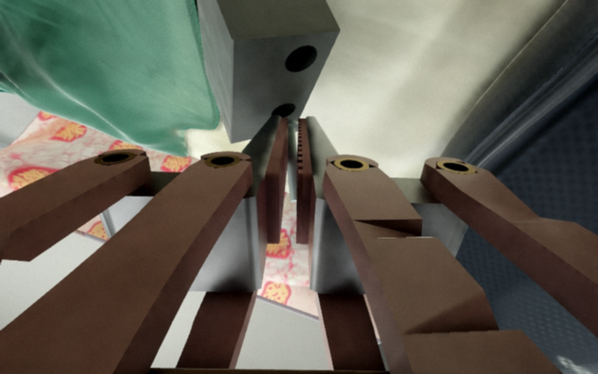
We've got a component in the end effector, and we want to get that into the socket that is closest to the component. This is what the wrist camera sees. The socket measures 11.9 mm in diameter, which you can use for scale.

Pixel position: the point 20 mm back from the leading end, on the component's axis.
(292, 163)
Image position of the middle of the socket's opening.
(283, 111)
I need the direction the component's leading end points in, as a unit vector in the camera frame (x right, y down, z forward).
[-0.12, -0.97, 0.20]
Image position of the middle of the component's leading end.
(287, 122)
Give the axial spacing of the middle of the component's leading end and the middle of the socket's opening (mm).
5
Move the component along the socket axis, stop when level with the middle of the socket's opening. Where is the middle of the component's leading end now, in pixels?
(284, 113)
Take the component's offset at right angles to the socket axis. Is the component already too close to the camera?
No
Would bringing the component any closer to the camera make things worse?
No
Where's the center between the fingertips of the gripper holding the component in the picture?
(292, 141)
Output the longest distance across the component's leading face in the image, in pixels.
21
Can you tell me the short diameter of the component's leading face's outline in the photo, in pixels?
10
